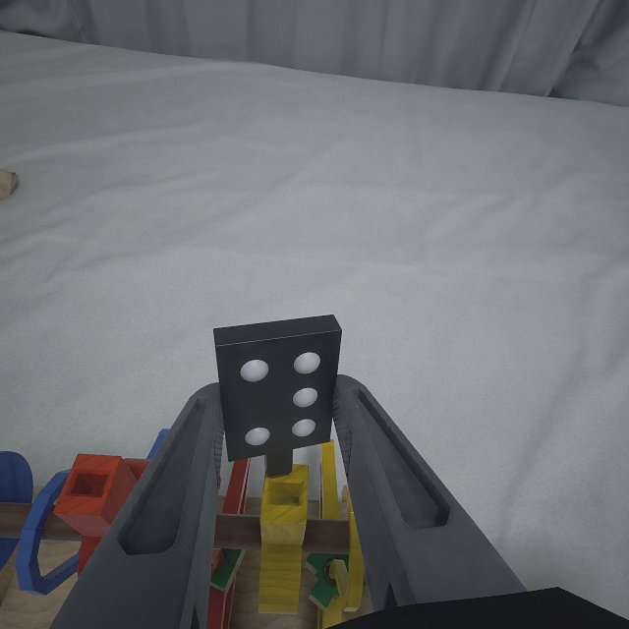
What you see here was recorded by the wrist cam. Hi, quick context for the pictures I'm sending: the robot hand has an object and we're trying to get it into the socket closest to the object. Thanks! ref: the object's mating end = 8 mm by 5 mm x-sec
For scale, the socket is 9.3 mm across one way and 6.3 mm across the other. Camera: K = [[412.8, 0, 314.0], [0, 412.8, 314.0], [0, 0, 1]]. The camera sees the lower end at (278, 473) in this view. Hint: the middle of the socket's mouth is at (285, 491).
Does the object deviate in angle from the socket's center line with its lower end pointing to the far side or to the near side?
Near side

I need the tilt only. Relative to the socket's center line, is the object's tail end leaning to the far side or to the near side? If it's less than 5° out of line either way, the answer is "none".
Far side

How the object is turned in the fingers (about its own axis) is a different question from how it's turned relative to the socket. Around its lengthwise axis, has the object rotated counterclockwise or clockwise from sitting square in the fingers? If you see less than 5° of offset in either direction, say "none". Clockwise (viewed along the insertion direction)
Counterclockwise

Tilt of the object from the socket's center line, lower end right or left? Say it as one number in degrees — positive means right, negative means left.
1

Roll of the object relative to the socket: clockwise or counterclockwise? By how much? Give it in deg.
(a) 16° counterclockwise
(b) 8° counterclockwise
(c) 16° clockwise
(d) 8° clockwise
a

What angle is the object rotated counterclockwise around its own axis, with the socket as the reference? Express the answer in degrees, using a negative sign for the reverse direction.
16

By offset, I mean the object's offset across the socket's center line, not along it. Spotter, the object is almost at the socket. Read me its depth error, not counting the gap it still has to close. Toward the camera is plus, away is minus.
-4.8 mm

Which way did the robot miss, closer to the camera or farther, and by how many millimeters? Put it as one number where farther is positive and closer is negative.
+4.8 mm
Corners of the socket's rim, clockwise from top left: (270, 479), (301, 481), (300, 504), (268, 502)
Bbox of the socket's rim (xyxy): [268, 479, 301, 504]
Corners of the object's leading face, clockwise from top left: (266, 470), (287, 465), (290, 476), (268, 481)
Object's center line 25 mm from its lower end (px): (278, 419)
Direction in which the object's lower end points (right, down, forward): [-0.05, 0.82, 0.57]
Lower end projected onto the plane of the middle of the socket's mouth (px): (278, 476)
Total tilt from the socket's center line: 14°
